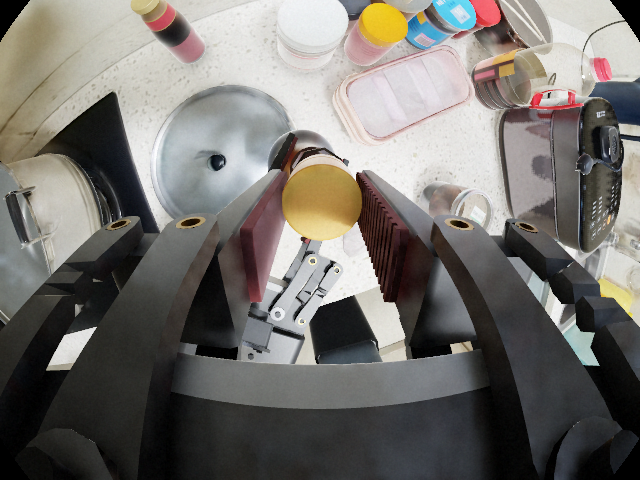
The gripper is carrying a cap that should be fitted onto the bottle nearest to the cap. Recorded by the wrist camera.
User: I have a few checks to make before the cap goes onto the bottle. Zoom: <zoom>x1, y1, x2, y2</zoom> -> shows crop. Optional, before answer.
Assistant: <zoom>270, 120, 390, 240</zoom>
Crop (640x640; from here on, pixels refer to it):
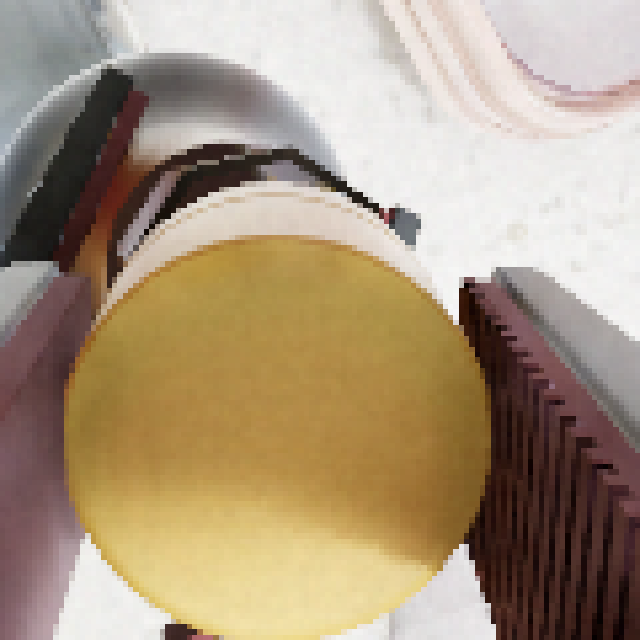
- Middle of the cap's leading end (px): (273, 347)
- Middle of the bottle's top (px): (266, 282)
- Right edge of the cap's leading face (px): (440, 352)
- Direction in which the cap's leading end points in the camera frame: [0.00, -0.45, 0.89]
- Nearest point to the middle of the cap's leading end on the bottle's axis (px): (273, 285)
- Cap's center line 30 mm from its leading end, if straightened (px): (328, 391)
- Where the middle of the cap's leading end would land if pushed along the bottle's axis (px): (266, 342)

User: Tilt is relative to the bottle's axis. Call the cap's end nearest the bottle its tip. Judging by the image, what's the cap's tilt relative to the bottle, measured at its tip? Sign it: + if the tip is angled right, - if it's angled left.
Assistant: 7.6°

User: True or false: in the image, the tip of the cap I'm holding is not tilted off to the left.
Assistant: True

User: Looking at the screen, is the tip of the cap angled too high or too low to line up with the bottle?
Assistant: Too high

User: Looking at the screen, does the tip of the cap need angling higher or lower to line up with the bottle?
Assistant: Lower

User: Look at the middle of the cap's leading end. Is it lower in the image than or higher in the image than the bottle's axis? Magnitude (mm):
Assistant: Lower, 6 mm

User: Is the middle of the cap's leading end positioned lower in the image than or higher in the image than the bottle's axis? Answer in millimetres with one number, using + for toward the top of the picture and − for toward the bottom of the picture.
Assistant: -6
